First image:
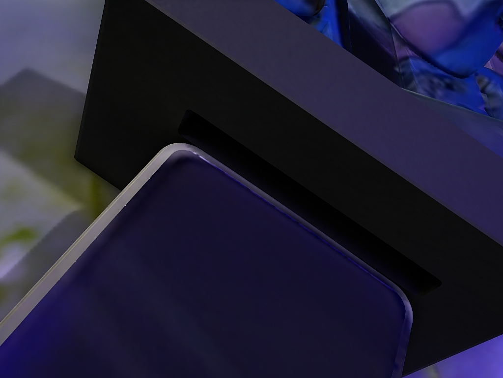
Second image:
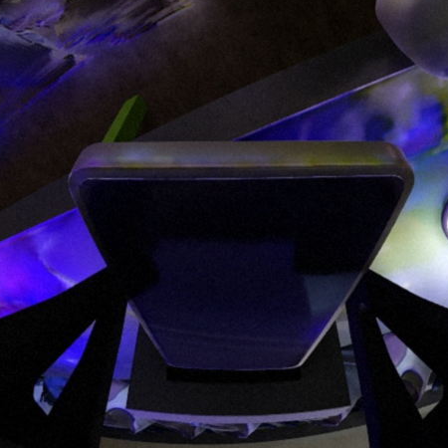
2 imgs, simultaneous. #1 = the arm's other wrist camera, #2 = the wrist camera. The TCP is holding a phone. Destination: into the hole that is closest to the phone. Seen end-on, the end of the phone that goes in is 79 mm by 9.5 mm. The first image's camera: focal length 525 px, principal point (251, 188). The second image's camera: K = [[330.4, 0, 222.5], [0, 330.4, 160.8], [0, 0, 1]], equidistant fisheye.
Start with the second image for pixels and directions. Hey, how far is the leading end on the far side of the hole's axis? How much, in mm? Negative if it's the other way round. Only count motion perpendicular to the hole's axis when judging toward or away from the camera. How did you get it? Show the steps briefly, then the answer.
The second image: leading end at (234, 363), hole at (233, 374)
The first image: leading end at (292, 223), hole at (307, 205)
Let g be the gap along the axis, d the offset away from the second image's camera, and s the offset to the right in the second image
s ≈ -0.5 mm
In the second image it looks 7.6 mm out along the axis: 0.29 g + 0.96 d = 7.6
In the first image it looks 6.2 mm out along the axis: 0.75 g + 0.65 d - 0.16 s = 6.2
Solving: g = 1.8 mm, d = 7.4 mm
=> 7.4
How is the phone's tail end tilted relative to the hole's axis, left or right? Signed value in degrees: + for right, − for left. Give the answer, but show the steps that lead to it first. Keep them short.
Leading end at (234, 363)
50 mm back along its center line: (235, 337)
If it were straight, that would be at (236, 329)
The difference has a component of 0.5 px left
At about 2.12 px/mm, that's 0.5 / 2.12 = 0.2 mm
Its tail end leans asin(0.2 / 50) = 0° that way
=> 0
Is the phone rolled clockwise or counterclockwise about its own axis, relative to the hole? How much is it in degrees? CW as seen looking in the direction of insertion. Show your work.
Across its leading end, its midline runs from (176, 360) to (292, 361)
Matched to the hole, that would run from (175, 361) to (292, 360)
So it's rolled about 1° clockwise
=> 1 deg clockwise
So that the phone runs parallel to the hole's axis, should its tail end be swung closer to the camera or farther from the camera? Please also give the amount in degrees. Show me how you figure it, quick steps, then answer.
If it were straight, the phone would be seen about 19° from end-on
It's seen about 14° from end-on
Its tail end leans 19 - 14 = 5° closer to the camera, so its leading end points farther from the camera
=> 5 deg farther
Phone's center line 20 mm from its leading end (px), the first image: (265, 275)
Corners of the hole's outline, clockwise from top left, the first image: (187, 106), (444, 283), (419, 298), (176, 132)
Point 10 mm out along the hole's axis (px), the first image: (293, 231)
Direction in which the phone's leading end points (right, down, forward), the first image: [0.38, -0.60, 0.71]
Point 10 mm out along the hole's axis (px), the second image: (234, 370)
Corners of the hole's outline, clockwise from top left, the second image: (167, 364), (299, 364), (301, 380), (165, 380)
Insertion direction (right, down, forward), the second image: [0.00, 0.81, 0.59]
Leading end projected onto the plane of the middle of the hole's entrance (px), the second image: (234, 363)
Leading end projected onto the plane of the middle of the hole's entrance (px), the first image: (294, 219)
